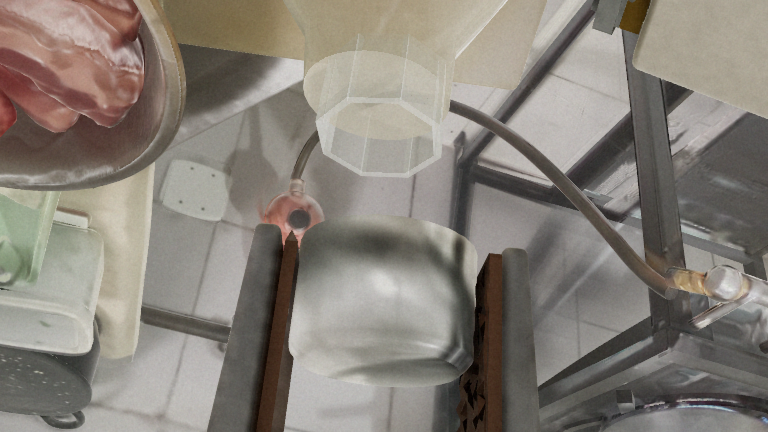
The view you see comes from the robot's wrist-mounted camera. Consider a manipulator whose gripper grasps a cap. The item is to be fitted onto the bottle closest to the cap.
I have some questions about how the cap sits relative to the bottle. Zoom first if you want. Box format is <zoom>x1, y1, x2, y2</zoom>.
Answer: <zoom>200, 10, 590, 400</zoom>
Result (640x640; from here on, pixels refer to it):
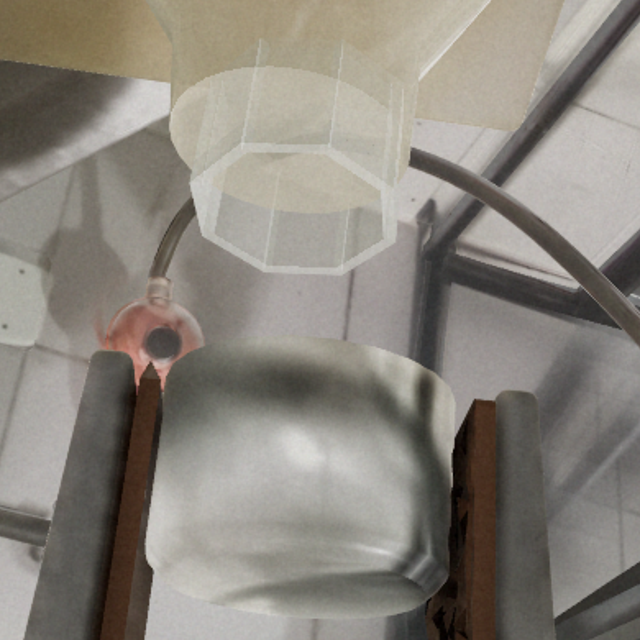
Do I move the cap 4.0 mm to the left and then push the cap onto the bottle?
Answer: Not yet. Swing the cap's rear end 9 deg nearer to the camera, pivoting on its leading end. Then make that move, and push it straight on.
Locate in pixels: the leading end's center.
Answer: (309, 397)
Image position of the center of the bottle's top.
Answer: (295, 214)
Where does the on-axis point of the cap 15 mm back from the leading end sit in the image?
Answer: (297, 537)
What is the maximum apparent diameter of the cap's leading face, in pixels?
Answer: 291 px
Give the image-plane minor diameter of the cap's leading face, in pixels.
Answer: 110 px
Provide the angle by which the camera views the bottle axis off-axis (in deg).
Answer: 51 deg
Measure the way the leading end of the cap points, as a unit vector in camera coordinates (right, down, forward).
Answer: [0.09, -0.90, 0.42]
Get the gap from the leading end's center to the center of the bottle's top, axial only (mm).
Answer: 24.2 mm
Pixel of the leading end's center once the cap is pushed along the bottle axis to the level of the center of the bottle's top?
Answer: (330, 217)
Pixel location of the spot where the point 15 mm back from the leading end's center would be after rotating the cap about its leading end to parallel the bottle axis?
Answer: (294, 528)
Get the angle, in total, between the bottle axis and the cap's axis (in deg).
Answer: 9 deg
